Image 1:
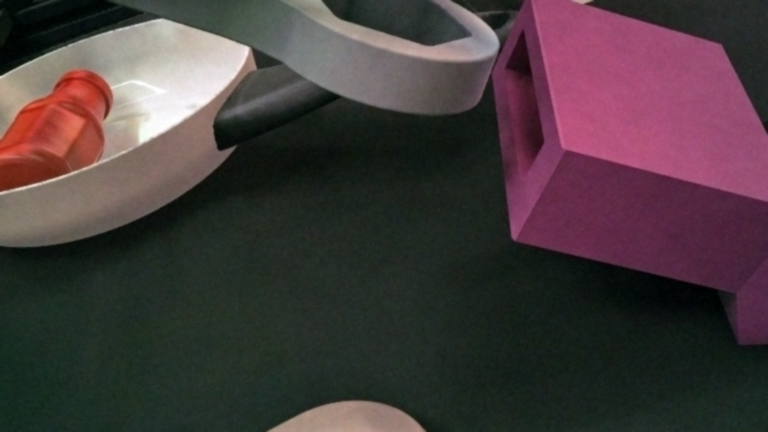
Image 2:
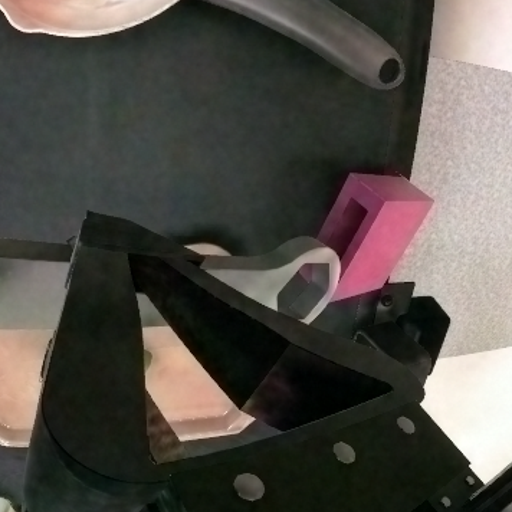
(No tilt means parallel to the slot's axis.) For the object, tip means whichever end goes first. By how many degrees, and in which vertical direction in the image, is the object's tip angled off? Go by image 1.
2° down

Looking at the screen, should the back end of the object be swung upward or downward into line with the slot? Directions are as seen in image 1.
downward

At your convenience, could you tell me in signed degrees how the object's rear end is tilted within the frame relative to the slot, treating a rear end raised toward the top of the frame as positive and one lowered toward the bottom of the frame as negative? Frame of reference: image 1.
+2°

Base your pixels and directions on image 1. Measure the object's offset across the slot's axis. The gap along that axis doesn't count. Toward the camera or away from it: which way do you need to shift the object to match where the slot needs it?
Away

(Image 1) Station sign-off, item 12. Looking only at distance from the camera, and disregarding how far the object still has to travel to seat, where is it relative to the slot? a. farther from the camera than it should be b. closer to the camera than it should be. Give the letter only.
b

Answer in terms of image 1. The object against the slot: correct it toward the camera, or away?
away

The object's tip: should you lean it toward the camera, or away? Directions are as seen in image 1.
away

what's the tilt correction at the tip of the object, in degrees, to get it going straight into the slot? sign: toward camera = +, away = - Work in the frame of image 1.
-7°

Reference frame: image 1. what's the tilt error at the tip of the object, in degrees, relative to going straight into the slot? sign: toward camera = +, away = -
+7°

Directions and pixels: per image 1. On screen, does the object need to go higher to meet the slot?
No

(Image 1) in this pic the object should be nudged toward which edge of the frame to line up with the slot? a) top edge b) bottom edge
b

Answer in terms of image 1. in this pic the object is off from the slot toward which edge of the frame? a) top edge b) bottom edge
a
